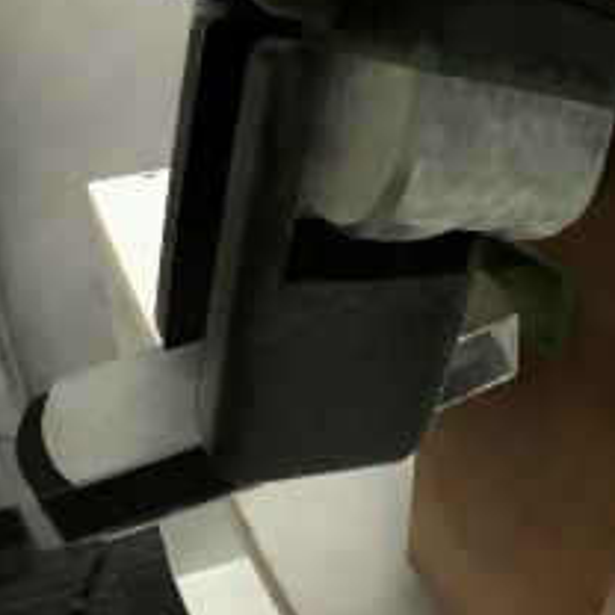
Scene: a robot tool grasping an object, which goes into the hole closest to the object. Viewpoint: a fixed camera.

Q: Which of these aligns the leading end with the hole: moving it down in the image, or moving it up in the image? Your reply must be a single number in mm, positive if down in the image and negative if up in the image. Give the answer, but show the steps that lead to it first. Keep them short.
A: Leading end at (496, 298), hole at (507, 279)
Gap along the axis ≈ 1.8 mm
Pushed straight in, it lands at (509, 294)
Its miss has a component of 15.1 px down in the image
Scale that way ≈ 8.32 px/mm
Offset = 15.1 / 8.32 = 1.8 mm
So: -1.8

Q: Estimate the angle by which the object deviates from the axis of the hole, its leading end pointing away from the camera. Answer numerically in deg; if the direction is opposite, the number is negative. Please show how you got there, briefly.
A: If it were straight, the object would be seen about 56° from end-on
It's seen about 60° from end-on
Its tail end leans 60 - 56 = 4° away from the camera, so its leading end points towards the camera
So: -4

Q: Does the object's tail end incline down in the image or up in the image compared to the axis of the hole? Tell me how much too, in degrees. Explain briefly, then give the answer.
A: Leading end at (496, 298)
50 mm back along its center line: (80, 454)
If it were straight, that would be at (62, 408)
The difference has a component of 50.6 px down in the image
At about 10.05 px/mm, that's 50.6 / 10.05 = 5.0 mm
Its tail end leans asin(5.0 / 50) = 6° that way, so its leading end points up in the image
So: 6 deg down

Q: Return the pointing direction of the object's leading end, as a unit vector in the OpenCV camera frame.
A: [0.90, -0.30, 0.31]

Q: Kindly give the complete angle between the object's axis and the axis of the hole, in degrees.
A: 7
